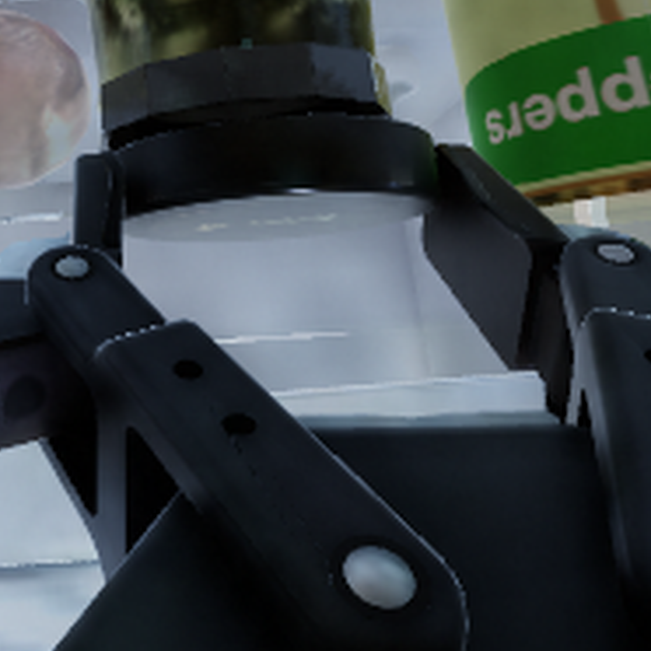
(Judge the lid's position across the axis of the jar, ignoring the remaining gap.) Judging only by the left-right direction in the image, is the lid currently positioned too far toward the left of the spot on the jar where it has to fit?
No

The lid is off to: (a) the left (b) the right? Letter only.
b

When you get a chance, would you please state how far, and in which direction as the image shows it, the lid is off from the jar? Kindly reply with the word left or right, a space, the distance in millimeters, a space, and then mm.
right 3 mm
